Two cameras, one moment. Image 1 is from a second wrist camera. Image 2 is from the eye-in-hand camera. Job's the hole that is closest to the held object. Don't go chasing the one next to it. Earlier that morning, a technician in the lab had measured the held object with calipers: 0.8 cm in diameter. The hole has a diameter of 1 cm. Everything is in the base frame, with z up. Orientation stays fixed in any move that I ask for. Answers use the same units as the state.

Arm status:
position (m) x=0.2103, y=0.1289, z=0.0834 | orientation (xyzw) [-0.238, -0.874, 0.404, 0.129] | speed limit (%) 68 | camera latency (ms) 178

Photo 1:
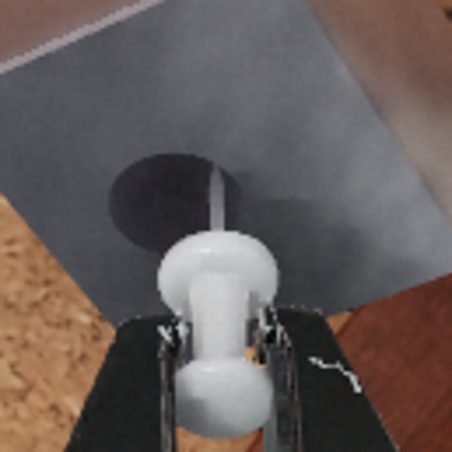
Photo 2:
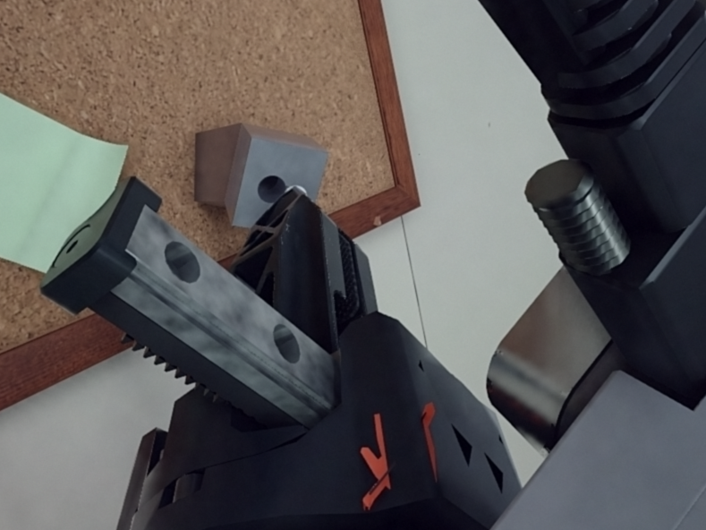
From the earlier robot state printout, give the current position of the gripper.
x=0.2103, y=0.1289, z=0.0834

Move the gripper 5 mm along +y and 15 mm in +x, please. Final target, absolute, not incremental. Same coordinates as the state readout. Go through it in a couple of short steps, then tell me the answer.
Now at x=0.2103, y=0.1289, z=0.0834
Move by x=0.0150, y=0.0050, z=0.0000
x: 0.2103 + 0.0150 = 0.2253
y: 0.1289 + 0.0050 = 0.1339
z: 0.0834 + 0.0000 = 0.0834
Answer: x=0.2253, y=0.1339, z=0.0834
